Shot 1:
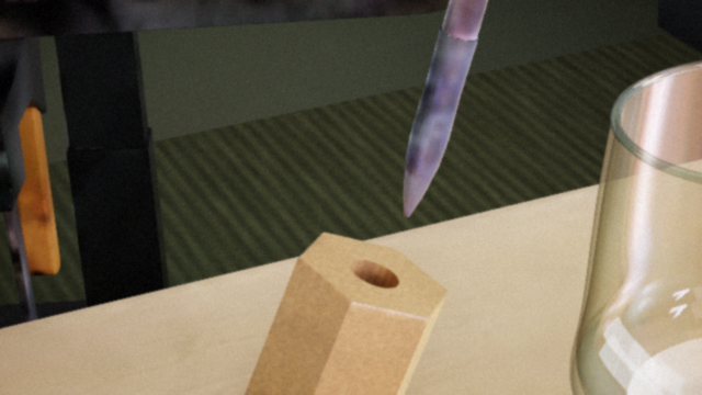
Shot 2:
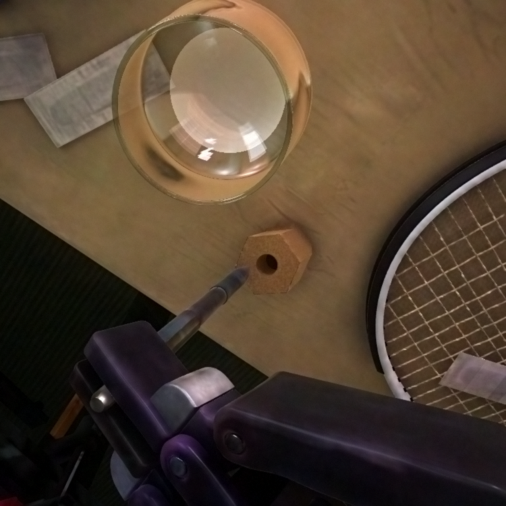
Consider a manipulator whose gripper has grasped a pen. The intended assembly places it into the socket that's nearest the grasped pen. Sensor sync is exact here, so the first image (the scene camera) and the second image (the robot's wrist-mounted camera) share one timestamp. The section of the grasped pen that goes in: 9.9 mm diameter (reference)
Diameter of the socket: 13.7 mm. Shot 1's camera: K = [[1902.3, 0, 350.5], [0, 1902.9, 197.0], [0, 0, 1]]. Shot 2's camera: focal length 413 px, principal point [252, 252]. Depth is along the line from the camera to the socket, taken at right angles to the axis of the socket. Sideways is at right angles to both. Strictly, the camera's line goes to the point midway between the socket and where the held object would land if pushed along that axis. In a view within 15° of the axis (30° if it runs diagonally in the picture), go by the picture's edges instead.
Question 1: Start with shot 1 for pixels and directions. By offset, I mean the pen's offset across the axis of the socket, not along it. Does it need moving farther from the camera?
No.
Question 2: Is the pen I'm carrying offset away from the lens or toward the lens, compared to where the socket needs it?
It's offset away from the lens.
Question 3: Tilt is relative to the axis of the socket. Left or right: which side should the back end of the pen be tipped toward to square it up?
Right
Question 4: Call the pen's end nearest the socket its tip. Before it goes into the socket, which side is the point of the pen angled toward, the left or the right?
It's angled toward the right.
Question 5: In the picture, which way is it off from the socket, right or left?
right
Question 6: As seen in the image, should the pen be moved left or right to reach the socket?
Left
